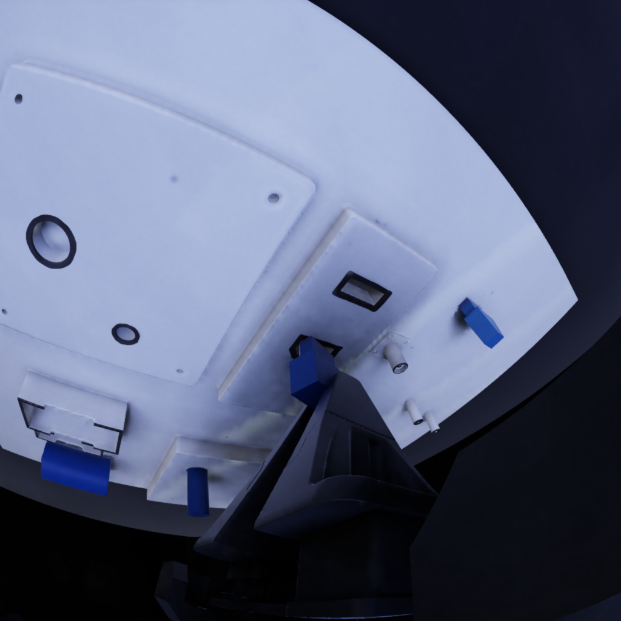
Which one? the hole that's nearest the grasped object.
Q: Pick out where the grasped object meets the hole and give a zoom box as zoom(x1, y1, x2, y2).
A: zoom(260, 310, 370, 420)
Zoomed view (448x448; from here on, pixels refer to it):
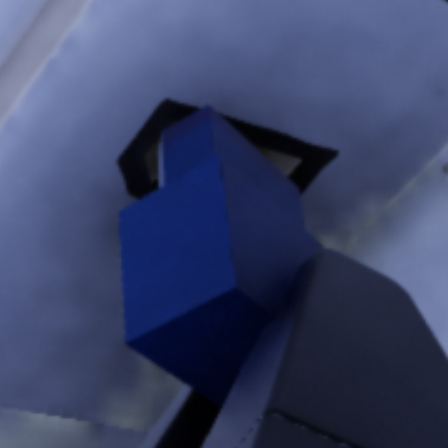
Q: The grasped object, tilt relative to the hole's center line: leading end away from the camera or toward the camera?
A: away
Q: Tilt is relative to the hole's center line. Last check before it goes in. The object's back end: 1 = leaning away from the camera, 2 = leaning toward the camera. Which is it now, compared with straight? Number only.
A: 2
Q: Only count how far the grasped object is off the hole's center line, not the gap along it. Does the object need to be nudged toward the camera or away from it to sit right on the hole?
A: Away from it
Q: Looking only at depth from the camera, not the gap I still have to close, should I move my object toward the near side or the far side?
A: Toward the far side.
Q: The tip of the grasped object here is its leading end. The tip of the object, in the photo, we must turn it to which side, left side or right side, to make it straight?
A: left
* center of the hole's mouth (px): (219, 169)
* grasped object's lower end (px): (224, 165)
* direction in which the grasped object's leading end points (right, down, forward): [-0.08, -0.63, 0.78]
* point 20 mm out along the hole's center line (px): (257, 314)
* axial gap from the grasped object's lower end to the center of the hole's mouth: 5 mm
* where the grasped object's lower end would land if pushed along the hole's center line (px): (216, 133)
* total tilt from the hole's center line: 7.3°
